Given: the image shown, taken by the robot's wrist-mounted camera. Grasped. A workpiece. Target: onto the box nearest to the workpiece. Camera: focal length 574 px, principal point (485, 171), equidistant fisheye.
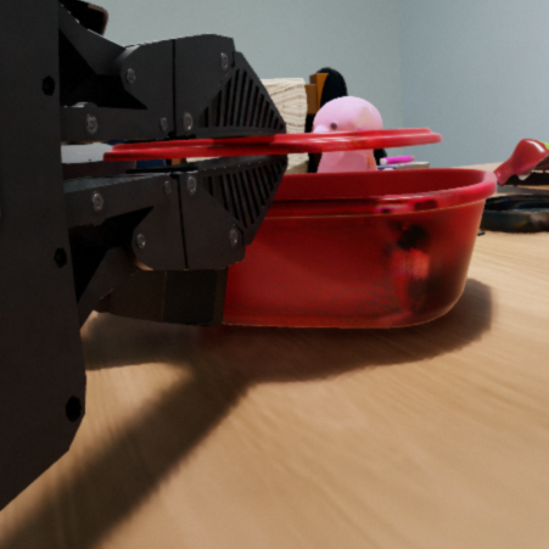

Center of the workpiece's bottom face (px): (267, 150)
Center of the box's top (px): (319, 182)
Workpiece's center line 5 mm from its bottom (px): (267, 139)
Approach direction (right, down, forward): [0.04, 1.00, 0.09]
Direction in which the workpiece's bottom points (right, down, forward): [0.03, 1.00, 0.08]
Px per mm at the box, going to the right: 2.1
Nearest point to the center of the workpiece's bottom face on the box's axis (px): (317, 146)
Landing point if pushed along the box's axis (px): (270, 186)
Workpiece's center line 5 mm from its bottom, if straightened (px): (267, 139)
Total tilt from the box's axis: 1°
